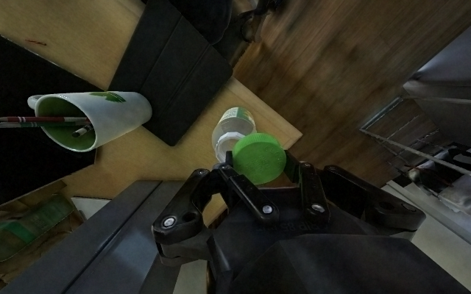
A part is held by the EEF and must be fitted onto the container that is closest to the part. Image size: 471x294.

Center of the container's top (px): x=232, y=152
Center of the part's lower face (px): x=256, y=155
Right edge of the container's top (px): x=251, y=152
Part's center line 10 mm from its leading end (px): x=257, y=160
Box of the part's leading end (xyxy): [231, 132, 281, 173]
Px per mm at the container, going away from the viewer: 0.6
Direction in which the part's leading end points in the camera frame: [-0.05, -0.53, 0.85]
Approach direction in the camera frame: [0.06, -0.42, 0.90]
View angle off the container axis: 28 degrees
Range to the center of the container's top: 20.5 cm
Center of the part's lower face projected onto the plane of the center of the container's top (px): x=254, y=144
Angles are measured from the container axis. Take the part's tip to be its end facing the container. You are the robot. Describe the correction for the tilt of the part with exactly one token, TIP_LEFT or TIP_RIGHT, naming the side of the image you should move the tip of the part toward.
TIP_RIGHT
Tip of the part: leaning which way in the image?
Left
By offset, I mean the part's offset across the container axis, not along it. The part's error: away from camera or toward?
Toward the camera.
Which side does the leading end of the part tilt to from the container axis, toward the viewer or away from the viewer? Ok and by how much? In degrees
Toward, 7 degrees
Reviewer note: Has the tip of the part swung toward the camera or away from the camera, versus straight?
The tip has swung 7° toward the camera.
